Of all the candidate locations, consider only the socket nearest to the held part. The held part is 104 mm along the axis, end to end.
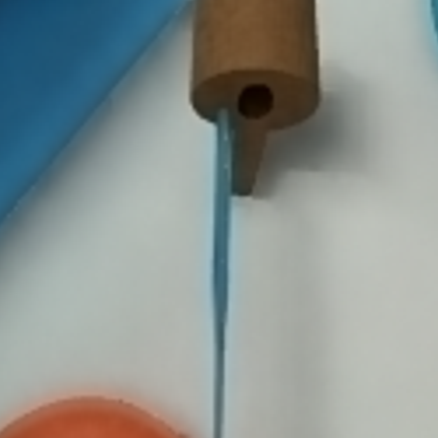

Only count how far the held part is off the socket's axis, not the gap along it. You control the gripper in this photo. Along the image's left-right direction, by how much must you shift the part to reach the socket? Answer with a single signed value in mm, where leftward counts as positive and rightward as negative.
-8 mm
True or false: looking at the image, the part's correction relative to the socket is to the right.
True
